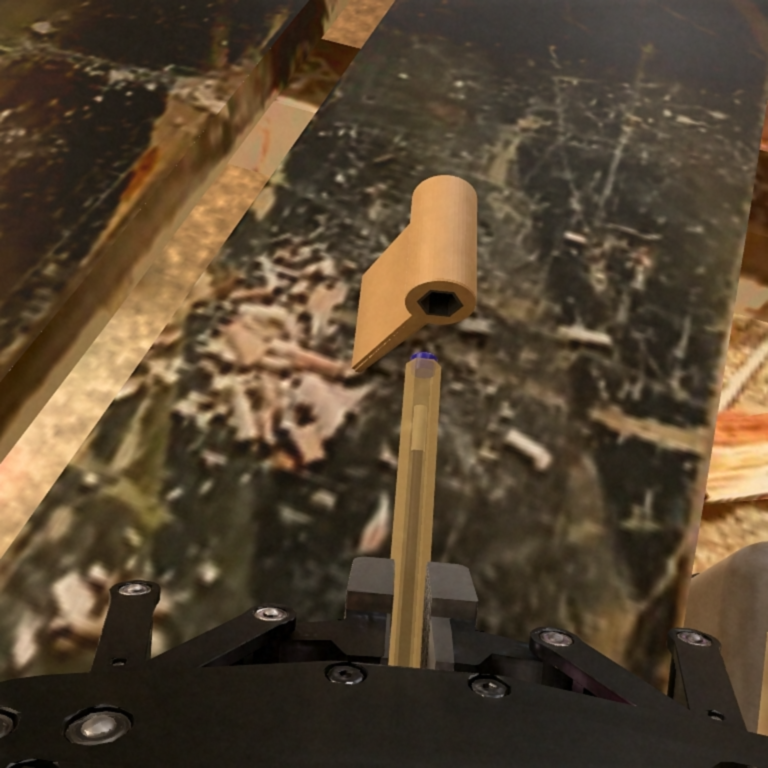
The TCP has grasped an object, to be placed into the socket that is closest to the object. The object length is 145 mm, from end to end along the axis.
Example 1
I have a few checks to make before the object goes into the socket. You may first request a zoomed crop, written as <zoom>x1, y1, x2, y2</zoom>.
<zoom>250, 220, 560, 530</zoom>
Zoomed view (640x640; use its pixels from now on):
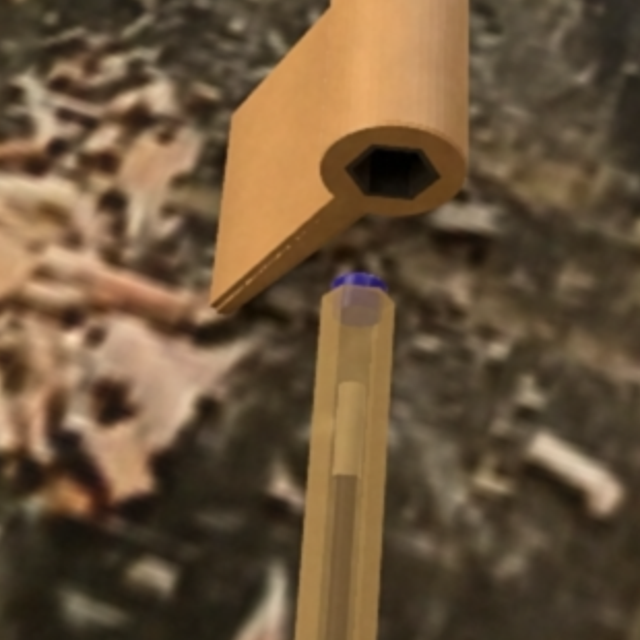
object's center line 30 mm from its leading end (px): (341, 555)
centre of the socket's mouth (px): (392, 172)
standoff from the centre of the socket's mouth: 18.5 mm

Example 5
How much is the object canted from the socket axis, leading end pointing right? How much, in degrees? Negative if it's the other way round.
1

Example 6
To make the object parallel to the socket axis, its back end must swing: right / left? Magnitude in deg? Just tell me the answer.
right, 1 deg
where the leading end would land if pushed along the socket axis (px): (366, 147)

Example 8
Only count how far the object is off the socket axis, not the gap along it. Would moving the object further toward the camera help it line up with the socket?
No

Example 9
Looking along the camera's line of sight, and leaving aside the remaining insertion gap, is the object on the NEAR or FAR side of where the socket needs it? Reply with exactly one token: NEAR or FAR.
NEAR
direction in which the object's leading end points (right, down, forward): [0.09, -0.91, 0.41]
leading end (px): (359, 283)

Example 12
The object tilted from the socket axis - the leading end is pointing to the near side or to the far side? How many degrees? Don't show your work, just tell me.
near side, 7 deg
